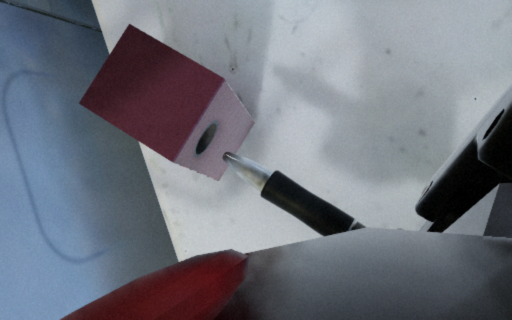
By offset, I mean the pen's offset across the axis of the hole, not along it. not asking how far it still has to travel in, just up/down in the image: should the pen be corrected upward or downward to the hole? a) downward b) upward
b
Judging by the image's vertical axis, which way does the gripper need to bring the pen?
Up
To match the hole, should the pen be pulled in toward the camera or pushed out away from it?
Pushed out
